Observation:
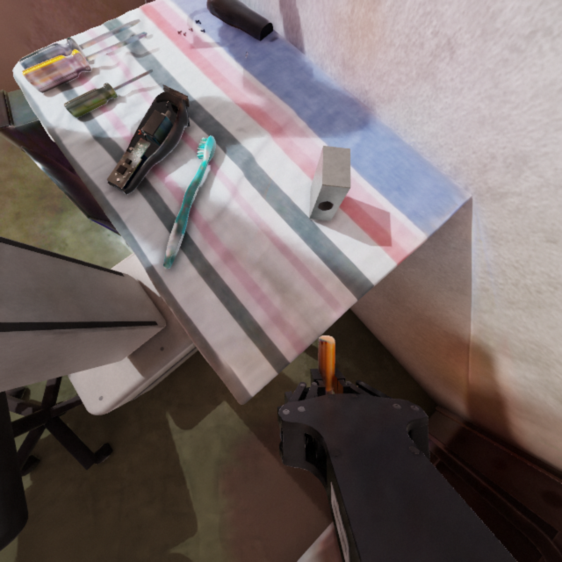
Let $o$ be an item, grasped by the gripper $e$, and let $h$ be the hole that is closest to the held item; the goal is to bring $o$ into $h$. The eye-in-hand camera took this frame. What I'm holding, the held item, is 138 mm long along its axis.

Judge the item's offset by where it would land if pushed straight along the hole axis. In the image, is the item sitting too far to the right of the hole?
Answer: Yes
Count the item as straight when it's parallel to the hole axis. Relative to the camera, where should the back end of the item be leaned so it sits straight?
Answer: Toward the camera
